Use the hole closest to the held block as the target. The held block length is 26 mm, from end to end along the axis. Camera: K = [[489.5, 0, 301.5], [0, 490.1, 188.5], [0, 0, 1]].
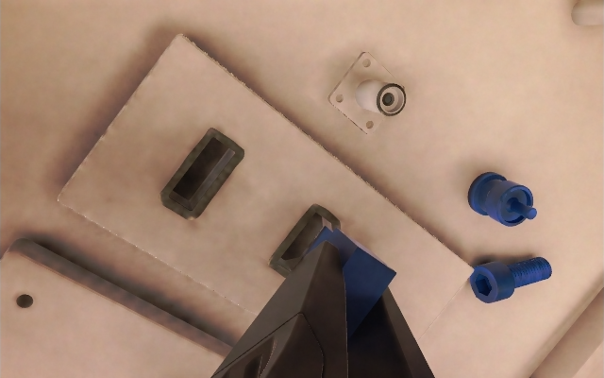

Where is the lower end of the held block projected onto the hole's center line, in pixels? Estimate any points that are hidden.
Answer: (317, 258)
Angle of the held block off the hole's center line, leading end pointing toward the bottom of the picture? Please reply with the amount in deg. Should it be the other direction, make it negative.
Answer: 5
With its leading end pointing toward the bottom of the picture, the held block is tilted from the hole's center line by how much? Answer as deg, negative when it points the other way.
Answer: 5
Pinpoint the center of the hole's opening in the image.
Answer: (308, 246)
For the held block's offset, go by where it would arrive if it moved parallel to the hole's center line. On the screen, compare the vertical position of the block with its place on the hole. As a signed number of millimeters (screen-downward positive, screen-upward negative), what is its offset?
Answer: +0.6 mm
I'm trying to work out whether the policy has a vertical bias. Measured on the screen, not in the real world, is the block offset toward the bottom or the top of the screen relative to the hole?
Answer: Bottom
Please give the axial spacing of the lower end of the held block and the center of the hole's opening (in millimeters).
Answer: 8.3 mm
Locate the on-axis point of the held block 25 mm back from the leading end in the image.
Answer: (349, 297)
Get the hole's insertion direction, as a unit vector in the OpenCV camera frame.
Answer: [-0.28, -0.28, 0.92]
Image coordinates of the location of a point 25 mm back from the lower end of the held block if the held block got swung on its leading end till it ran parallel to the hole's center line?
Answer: (353, 305)
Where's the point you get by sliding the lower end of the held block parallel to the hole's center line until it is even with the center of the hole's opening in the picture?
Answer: (309, 248)
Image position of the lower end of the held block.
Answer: (318, 259)
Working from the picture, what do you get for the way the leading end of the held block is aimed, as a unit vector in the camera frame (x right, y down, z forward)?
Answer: [-0.24, -0.19, 0.95]
